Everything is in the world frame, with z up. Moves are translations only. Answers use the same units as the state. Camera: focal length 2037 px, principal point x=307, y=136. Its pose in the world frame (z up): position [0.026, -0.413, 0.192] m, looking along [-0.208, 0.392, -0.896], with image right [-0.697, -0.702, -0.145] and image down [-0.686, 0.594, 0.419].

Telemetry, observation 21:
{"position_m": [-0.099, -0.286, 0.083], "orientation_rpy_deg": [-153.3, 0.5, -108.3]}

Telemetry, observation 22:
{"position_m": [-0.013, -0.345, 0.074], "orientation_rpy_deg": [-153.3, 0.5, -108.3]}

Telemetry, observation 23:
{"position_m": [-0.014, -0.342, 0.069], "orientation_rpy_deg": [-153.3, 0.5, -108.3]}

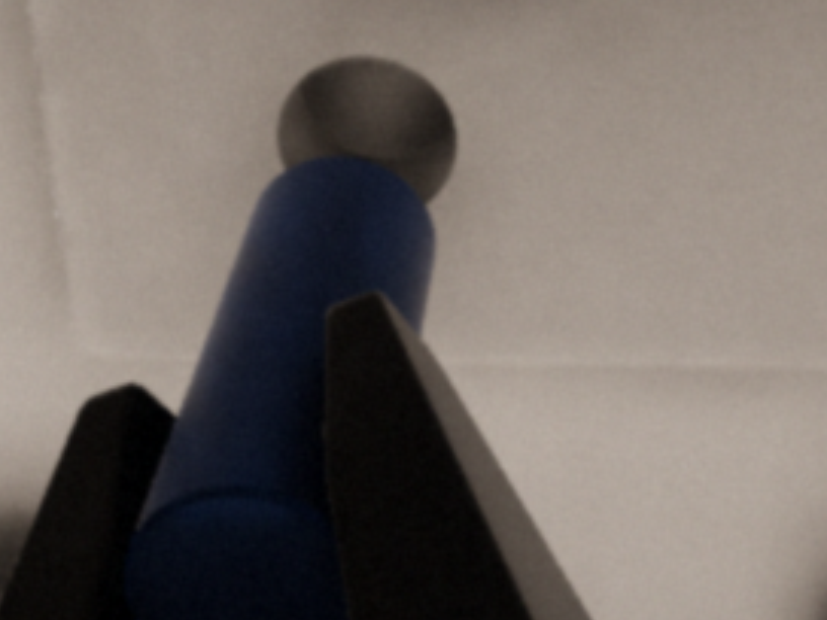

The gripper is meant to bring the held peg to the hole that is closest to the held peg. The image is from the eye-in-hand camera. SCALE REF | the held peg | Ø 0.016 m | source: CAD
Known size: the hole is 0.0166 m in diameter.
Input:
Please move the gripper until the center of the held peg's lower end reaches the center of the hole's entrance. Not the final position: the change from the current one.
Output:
[0.000, 0.000, -0.020]
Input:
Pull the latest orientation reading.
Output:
[-153.3, 0.5, -108.3]
